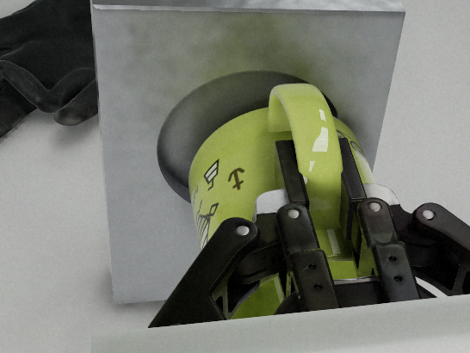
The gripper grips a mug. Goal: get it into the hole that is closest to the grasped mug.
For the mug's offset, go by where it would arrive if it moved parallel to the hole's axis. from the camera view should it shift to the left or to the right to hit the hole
to the left
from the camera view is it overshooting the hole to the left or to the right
to the right
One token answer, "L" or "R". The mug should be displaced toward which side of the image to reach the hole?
L
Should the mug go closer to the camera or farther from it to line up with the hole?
Closer
